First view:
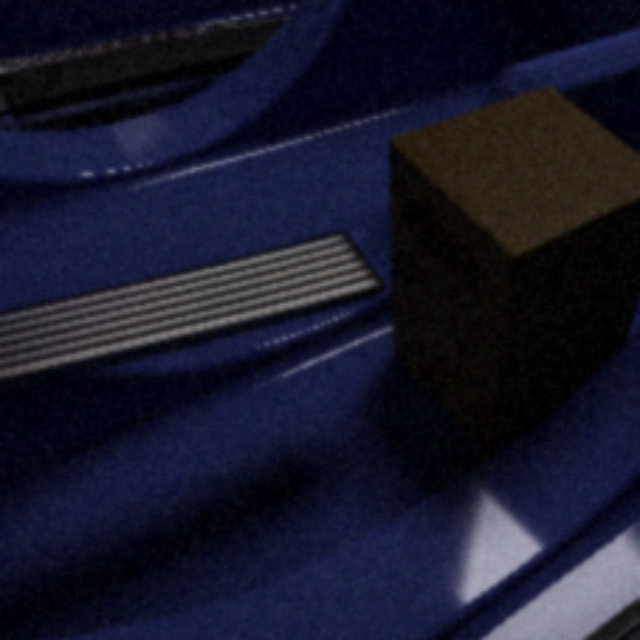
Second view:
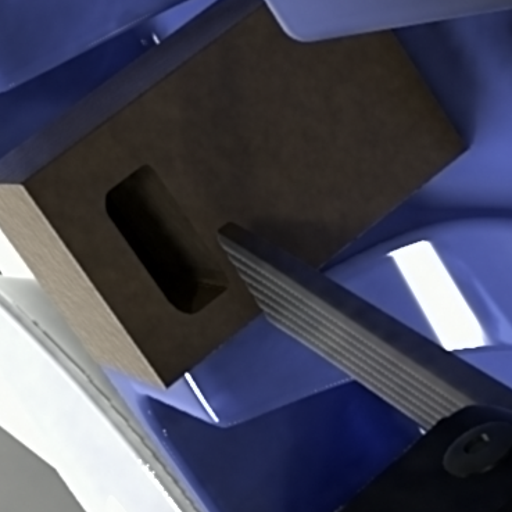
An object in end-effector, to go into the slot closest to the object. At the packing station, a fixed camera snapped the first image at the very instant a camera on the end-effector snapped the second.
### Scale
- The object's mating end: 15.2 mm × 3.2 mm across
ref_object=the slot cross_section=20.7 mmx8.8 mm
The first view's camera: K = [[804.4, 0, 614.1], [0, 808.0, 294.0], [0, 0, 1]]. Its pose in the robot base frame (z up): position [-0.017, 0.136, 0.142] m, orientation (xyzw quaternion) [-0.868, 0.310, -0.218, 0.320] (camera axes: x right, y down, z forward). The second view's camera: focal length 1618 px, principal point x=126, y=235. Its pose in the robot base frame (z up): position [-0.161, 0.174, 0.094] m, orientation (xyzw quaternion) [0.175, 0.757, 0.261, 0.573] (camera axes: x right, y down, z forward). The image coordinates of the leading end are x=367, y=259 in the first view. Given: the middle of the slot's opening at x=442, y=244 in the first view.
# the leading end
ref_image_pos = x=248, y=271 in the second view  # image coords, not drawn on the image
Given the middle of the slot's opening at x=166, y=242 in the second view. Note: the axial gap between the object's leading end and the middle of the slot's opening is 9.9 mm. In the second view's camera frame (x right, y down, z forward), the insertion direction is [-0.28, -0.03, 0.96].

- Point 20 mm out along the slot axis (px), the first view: x=335, y=291
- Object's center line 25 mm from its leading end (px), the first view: x=215, y=297
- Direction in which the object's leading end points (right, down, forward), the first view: [0.74, -0.26, 0.61]
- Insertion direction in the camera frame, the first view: [0.71, -0.40, 0.58]
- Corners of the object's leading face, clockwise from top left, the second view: x=210, y=230, x=228, y=218, x=286, y=311, x=268, y=323
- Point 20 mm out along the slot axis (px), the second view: x=215, y=248
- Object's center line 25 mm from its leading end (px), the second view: x=316, y=314
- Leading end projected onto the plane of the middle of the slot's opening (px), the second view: x=222, y=267
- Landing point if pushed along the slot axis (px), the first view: x=416, y=238
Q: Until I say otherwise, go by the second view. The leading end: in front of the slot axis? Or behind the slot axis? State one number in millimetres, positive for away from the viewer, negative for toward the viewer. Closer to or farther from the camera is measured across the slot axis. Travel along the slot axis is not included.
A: 8.5
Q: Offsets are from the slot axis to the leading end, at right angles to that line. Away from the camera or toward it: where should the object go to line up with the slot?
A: Toward it
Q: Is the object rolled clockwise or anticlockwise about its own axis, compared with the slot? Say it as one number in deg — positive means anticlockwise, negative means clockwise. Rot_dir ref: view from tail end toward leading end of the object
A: -1
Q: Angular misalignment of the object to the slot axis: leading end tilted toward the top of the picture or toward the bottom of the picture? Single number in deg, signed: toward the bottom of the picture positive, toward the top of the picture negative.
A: -8
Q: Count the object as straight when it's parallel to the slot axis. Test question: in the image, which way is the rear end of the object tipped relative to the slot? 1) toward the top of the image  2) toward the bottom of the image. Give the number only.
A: 2
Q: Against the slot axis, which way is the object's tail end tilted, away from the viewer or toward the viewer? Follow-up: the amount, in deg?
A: 1 degree toward
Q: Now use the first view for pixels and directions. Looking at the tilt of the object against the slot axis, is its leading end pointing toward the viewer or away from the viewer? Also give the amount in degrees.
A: 2 degrees away
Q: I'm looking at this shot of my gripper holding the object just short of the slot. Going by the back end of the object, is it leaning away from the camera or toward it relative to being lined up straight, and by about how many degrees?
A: Toward the camera, 2°
